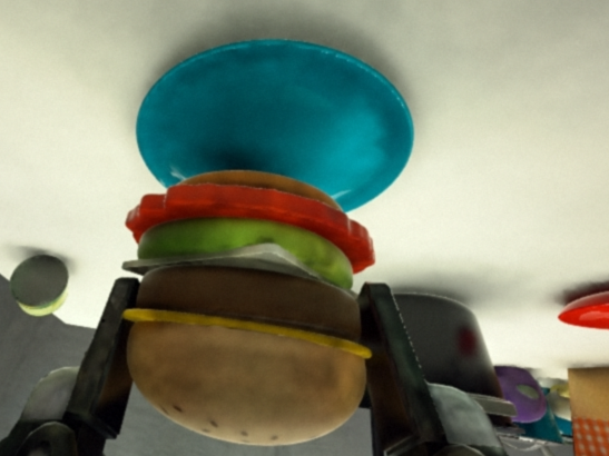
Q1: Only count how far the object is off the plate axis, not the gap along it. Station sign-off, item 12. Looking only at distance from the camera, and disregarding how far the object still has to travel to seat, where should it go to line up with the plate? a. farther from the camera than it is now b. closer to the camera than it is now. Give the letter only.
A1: b
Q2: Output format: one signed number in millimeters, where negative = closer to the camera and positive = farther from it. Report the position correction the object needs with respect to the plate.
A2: -4
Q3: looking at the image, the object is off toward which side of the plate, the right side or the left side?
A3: the left side
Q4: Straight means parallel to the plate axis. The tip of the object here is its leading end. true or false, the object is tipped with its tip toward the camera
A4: true
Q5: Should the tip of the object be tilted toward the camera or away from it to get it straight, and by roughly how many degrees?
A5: Away from the camera, 6°
